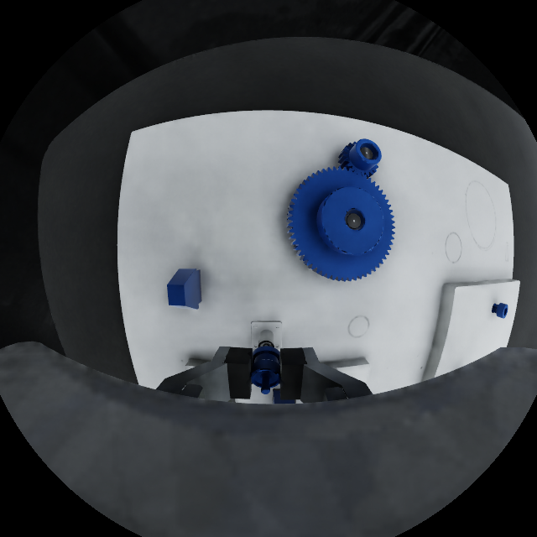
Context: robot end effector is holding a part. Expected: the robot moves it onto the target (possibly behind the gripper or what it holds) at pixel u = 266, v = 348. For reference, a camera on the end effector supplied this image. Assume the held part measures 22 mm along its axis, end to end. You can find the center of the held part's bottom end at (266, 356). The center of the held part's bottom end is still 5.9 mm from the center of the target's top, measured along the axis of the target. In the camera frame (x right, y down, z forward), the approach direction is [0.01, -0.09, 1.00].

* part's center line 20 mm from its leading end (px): (265, 387)
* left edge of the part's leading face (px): (251, 355)
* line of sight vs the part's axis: 42 degrees
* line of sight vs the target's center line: 27 degrees
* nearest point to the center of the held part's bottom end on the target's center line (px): (266, 353)
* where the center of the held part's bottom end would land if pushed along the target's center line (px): (266, 351)
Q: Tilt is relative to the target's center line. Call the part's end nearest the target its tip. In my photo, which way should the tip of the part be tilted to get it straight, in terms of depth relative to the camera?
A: Away from the camera
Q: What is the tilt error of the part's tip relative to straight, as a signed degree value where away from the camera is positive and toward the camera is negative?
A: -12°
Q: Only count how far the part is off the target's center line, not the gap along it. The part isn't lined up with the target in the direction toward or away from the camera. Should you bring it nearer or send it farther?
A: Nearer
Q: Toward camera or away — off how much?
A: 1.7 mm away from the camera.
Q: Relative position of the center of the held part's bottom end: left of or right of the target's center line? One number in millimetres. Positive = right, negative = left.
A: 0.3
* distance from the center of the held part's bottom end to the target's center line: 1.7 mm
